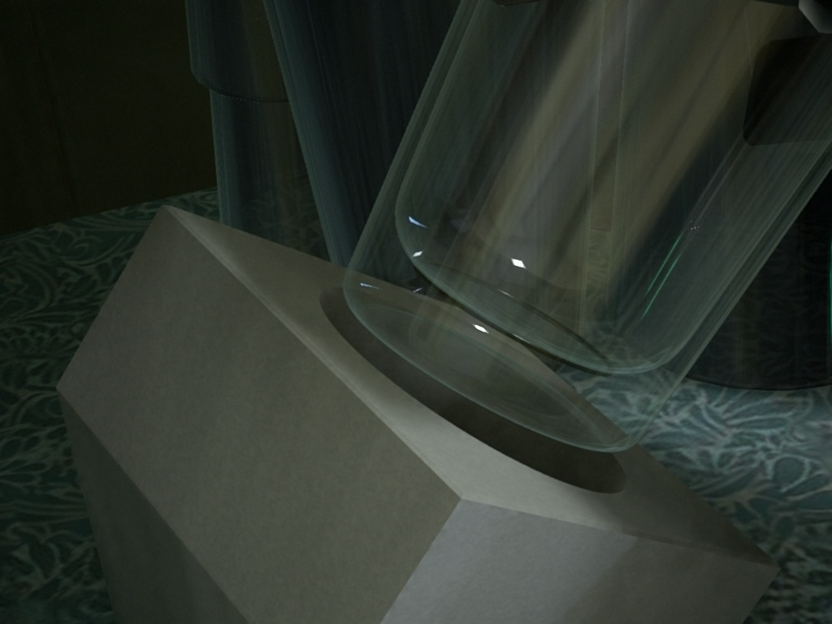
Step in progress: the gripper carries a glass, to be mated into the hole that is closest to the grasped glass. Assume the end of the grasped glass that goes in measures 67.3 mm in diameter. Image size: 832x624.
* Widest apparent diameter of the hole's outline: 362 px
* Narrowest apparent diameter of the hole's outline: 79 px
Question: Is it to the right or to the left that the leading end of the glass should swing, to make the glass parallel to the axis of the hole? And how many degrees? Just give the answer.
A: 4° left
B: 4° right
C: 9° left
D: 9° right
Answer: A
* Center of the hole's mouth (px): (474, 386)
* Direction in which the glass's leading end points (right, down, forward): [-0.47, 0.87, 0.17]
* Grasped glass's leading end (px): (482, 373)
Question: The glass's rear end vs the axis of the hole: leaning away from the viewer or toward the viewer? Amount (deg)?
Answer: Away, 1°
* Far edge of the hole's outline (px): (493, 356)
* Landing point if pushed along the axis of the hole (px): (475, 384)
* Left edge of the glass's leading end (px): (343, 296)
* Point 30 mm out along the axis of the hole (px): (559, 253)
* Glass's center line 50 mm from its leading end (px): (611, 140)
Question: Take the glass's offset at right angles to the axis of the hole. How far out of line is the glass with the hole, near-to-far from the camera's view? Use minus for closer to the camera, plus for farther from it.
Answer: +1.8 mm
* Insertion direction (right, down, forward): [-0.52, 0.83, 0.20]
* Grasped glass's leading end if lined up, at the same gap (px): (481, 375)
